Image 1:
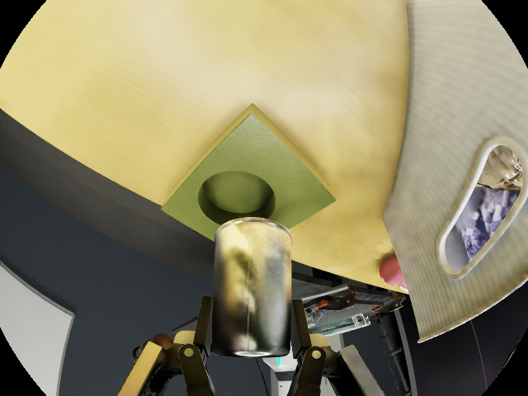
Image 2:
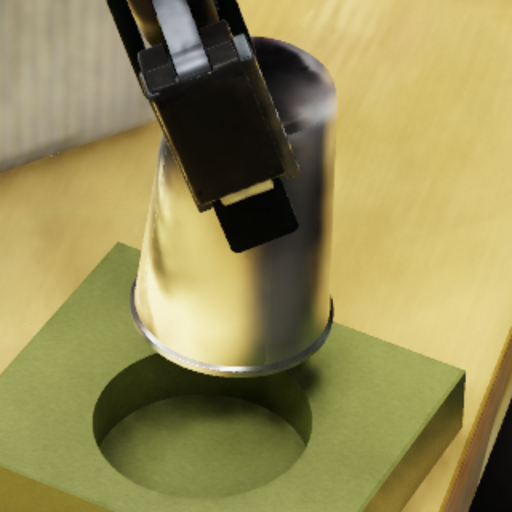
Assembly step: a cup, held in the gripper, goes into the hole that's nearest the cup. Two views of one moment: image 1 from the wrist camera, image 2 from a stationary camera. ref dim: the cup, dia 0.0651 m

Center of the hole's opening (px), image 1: [236, 203]
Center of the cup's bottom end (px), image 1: [253, 241]
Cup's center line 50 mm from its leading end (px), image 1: [252, 299]
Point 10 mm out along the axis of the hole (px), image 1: [235, 211]
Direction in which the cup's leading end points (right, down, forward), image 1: [-0.01, -0.72, 0.70]
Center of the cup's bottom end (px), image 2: [231, 308]
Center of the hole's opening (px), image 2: [202, 420]
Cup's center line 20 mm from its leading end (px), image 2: [236, 260]
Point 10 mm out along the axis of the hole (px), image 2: [202, 397]
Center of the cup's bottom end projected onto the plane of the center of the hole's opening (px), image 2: [231, 379]
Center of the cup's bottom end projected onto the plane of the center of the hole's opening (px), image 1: [253, 214]
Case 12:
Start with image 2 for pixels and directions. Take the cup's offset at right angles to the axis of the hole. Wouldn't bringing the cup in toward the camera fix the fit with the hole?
Yes
